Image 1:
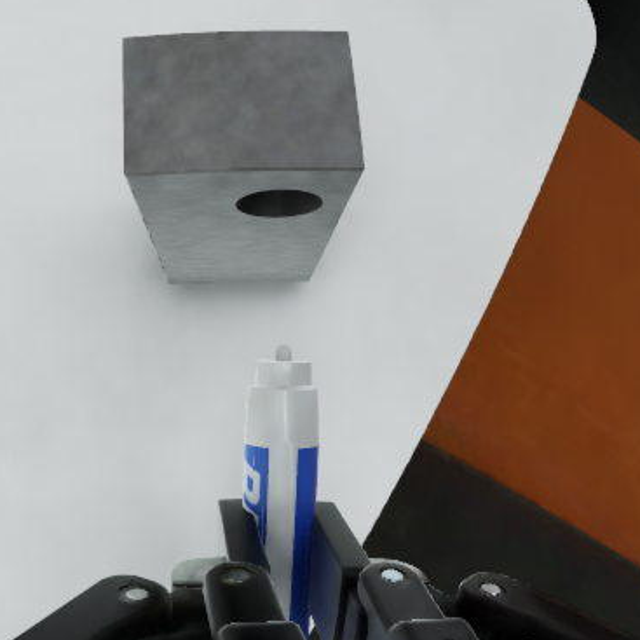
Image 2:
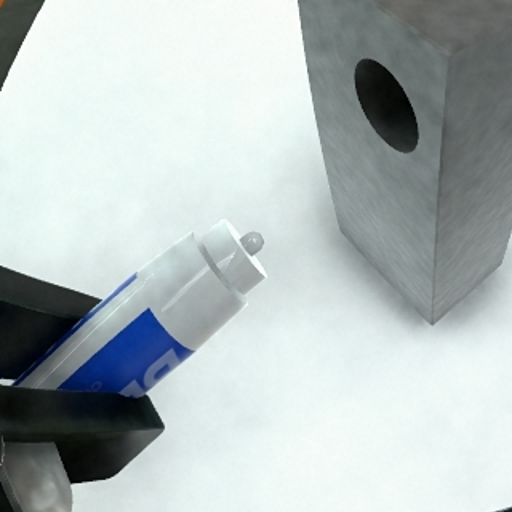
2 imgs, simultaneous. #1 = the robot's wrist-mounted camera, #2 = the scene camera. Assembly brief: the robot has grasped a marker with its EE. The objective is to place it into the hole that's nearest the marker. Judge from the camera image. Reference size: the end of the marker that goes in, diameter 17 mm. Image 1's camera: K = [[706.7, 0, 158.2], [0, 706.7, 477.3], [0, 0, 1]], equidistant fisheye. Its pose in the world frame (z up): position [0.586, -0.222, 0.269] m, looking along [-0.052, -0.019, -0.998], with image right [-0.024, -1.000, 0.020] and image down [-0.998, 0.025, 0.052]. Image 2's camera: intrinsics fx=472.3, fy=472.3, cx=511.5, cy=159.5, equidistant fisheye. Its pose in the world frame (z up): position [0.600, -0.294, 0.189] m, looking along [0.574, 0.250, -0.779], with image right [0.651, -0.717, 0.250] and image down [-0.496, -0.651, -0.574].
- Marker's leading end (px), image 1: [284, 344]
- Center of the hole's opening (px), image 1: [279, 204]
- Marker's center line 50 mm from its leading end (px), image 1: [277, 560]
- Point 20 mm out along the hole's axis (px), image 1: [284, 295]
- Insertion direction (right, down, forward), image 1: [-0.02, -1.00, -0.05]
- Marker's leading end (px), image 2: [261, 235]
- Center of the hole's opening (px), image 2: [384, 107]
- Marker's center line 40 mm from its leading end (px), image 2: [103, 365]
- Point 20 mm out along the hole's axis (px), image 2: [287, 164]
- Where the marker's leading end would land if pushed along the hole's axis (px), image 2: [387, 152]
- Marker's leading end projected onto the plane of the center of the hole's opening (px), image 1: [278, 220]

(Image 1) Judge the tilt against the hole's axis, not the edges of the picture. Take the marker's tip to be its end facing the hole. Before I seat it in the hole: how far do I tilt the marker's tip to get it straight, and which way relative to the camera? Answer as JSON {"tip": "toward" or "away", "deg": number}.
{"tip": "away", "deg": 8}

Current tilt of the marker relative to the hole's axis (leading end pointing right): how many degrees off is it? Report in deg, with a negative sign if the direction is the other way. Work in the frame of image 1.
3

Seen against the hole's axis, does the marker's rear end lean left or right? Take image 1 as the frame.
Left

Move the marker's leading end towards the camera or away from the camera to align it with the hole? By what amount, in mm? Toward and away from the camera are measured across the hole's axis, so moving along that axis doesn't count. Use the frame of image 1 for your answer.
Towards, 12 mm

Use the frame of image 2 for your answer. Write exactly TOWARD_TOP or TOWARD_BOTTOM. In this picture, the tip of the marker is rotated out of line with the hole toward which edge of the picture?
TOWARD_TOP

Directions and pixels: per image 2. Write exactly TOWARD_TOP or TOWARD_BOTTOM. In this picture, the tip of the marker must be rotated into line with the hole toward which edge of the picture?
TOWARD_BOTTOM

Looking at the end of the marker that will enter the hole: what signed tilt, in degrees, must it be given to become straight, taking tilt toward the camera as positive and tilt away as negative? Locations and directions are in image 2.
-8°

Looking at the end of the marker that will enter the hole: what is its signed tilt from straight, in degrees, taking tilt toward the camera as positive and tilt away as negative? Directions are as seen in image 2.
8°
